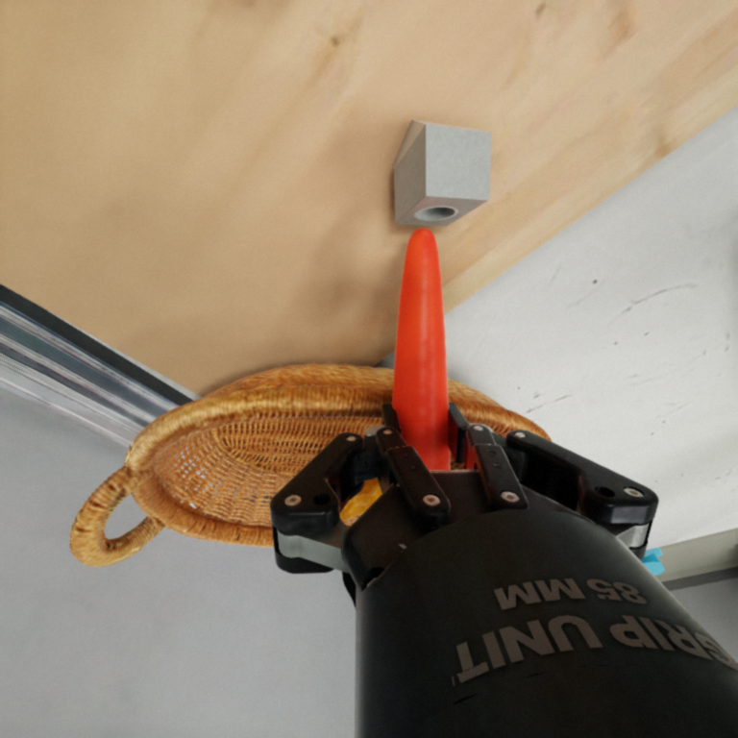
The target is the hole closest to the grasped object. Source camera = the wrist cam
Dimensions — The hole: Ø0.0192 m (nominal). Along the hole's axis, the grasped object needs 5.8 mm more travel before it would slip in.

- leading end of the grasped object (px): [422, 228]
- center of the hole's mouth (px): [436, 213]
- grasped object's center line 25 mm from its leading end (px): [422, 276]
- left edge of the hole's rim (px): [417, 215]
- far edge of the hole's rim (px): [435, 219]
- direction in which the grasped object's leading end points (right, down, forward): [-0.05, -0.96, -0.26]
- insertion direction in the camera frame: [-0.03, -0.99, -0.14]
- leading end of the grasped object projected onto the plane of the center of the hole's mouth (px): [422, 216]
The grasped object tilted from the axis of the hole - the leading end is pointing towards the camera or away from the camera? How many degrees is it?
7° towards
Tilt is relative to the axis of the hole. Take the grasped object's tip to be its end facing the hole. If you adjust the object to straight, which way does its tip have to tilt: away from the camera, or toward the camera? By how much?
Away from the camera, 7 degrees
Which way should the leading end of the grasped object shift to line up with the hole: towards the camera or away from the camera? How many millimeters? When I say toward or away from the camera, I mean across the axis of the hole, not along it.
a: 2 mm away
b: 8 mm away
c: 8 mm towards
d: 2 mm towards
d
